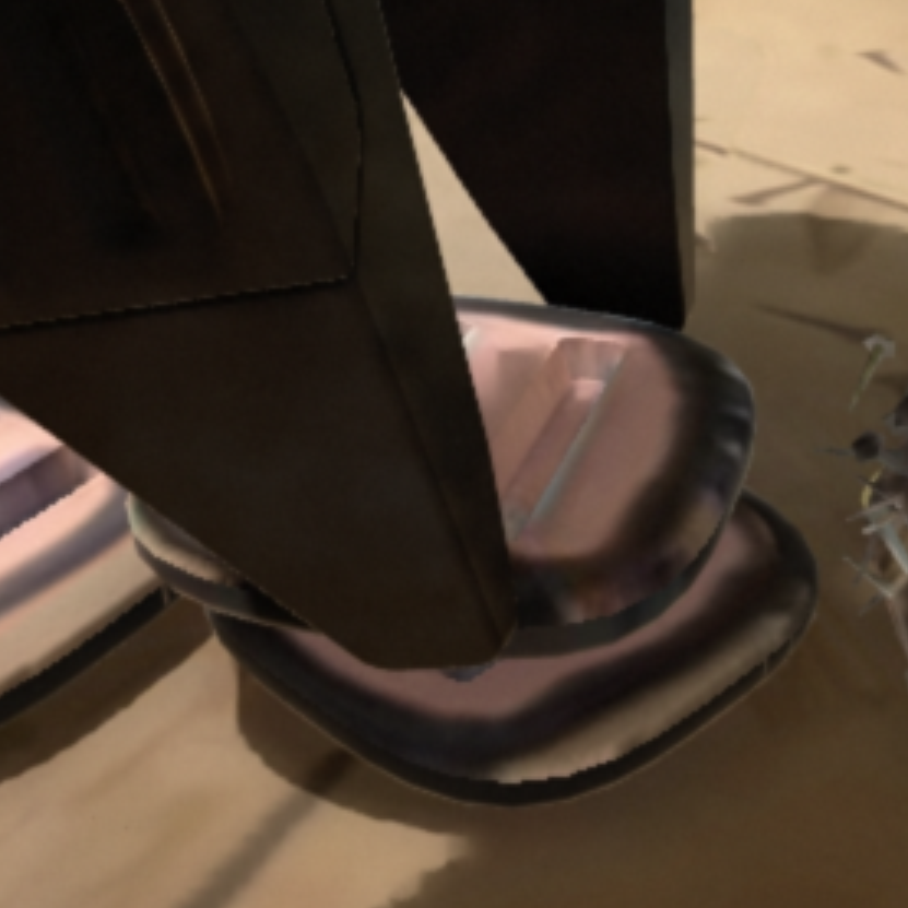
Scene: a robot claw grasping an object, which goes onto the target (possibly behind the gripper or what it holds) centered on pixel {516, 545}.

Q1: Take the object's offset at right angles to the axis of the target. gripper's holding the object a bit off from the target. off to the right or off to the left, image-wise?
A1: to the left

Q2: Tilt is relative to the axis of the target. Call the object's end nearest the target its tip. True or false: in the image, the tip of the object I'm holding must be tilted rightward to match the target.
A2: False

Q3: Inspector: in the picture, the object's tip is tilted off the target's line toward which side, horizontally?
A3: Right

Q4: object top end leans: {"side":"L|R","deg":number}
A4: {"side":"L","deg":2}

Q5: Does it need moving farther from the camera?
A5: No.

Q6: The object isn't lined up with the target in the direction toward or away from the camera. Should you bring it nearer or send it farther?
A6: Nearer

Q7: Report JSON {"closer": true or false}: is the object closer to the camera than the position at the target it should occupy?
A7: {"closer": false}
